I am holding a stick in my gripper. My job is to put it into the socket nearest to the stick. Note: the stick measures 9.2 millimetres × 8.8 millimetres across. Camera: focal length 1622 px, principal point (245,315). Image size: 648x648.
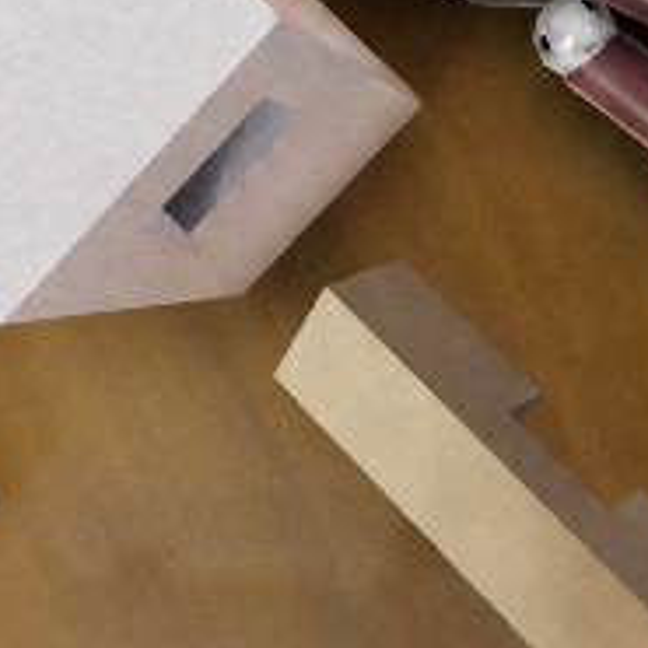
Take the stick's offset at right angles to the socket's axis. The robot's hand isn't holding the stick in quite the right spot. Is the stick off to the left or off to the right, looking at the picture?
It's off to the left.
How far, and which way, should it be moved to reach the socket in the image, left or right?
2 mm right
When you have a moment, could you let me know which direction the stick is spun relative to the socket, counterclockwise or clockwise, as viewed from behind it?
Counterclockwise
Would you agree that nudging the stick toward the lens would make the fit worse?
Yes
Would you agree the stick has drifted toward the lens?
Yes
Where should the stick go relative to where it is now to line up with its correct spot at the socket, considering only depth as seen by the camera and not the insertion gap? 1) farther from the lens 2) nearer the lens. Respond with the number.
1
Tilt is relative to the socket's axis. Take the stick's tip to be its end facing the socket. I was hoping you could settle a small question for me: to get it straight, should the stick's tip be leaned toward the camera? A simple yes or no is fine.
Yes
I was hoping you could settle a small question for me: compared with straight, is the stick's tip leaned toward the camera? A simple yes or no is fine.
No
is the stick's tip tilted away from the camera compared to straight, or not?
yes
